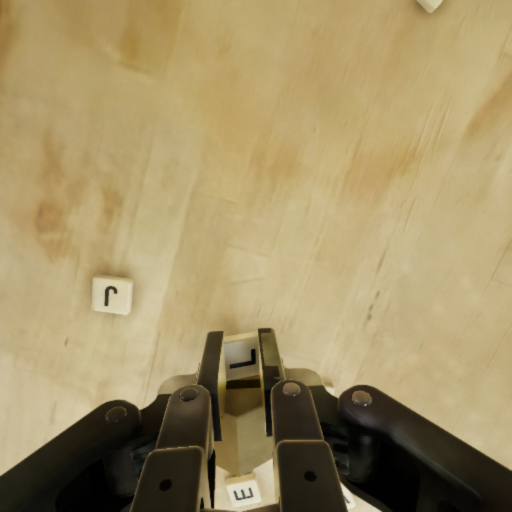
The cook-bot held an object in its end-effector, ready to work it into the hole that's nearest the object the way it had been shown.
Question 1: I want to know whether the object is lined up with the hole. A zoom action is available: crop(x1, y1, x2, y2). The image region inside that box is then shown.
crop(200, 300, 310, 410)
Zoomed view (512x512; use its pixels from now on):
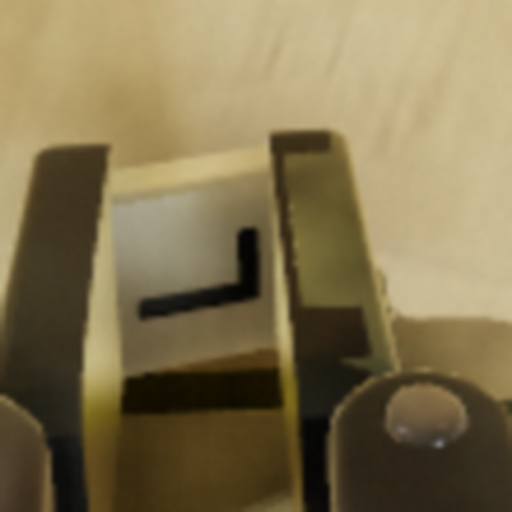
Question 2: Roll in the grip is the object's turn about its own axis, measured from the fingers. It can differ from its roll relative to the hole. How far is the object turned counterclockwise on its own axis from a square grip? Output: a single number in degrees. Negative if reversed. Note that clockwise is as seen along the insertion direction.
13.5
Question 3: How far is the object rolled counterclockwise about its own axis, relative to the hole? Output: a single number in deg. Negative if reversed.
14.5
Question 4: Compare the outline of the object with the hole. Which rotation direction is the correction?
Clockwise
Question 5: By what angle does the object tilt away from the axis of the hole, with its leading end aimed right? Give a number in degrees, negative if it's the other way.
0.3
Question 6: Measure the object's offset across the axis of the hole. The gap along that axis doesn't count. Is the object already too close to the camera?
No
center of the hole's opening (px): [176, 392]
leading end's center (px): [200, 351]
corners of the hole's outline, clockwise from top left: [68, 377], [286, 367], [288, 408], [61, 418]
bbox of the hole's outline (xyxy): [61, 367, 288, 418]
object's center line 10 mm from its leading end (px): [195, 256]
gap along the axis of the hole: 0.001 m
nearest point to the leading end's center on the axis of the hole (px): [175, 378]
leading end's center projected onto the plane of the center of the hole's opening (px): [201, 365]
